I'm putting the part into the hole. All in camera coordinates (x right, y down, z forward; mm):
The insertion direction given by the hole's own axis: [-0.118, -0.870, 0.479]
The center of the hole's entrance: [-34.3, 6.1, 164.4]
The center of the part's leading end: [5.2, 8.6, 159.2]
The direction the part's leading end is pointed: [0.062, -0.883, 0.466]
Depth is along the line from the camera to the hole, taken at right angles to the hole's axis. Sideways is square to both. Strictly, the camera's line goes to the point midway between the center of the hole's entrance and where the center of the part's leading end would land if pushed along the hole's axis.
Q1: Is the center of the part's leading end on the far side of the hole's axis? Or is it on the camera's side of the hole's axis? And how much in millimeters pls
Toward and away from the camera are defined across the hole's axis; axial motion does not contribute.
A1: Camera's side, 4.9 mm
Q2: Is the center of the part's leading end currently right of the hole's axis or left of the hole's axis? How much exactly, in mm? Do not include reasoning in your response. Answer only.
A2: Right, 38.5 mm
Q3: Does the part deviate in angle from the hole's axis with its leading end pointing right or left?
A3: Right
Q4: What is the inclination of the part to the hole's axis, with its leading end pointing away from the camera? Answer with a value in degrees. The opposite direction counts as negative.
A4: -1
